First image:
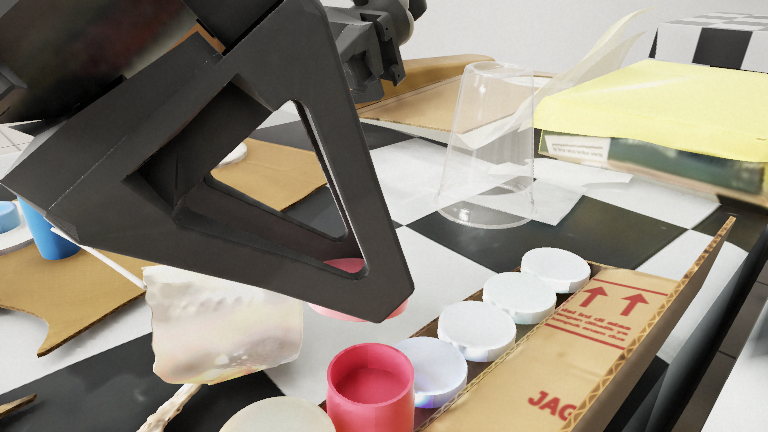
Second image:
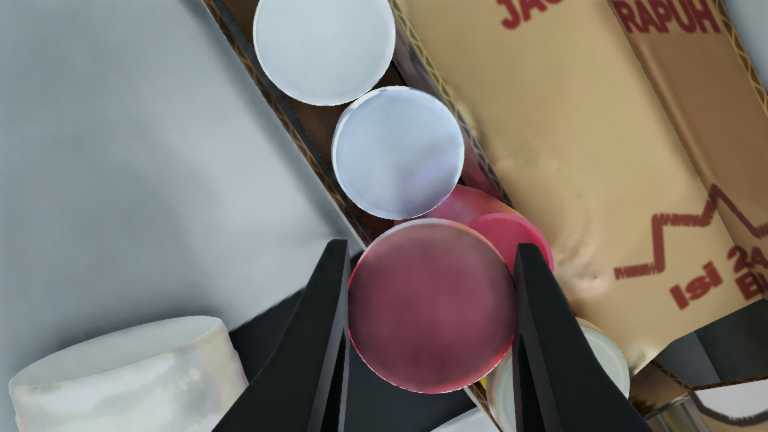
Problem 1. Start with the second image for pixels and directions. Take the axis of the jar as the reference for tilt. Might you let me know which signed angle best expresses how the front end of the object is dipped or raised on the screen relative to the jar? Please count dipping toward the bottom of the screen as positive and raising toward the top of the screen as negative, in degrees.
+7°
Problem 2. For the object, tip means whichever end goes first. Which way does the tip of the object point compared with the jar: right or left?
Right
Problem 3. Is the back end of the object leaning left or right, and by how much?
Left, 14°
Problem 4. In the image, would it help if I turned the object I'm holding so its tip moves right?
No
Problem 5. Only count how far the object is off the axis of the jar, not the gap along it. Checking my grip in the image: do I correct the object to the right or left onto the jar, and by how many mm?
Right, 17 mm
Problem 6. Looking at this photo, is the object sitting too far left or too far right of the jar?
It's sitting too far left.
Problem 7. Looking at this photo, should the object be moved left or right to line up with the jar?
It should be moved right.
